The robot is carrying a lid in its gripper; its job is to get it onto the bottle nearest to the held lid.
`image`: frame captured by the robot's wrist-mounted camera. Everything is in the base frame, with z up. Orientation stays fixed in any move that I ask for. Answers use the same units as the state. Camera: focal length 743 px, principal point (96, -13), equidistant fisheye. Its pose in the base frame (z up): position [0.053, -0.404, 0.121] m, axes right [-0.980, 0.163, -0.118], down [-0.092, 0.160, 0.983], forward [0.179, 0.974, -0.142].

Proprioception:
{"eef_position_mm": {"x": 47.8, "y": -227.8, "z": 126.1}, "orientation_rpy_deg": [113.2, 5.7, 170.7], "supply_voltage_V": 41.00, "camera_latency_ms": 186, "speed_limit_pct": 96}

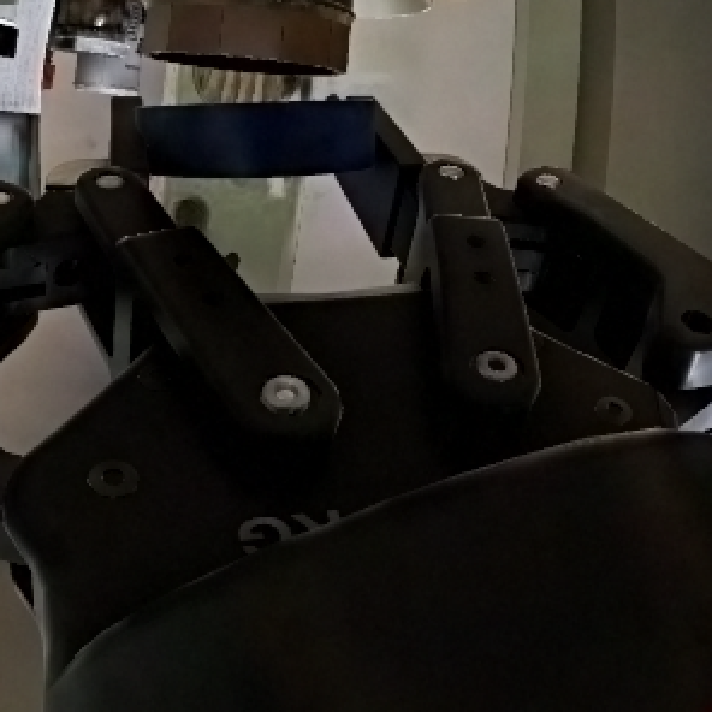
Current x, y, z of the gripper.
{"x": 47.8, "y": -227.8, "z": 126.1}
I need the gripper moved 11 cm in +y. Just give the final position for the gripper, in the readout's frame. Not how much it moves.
{"x": 47.8, "y": -117.8, "z": 126.1}
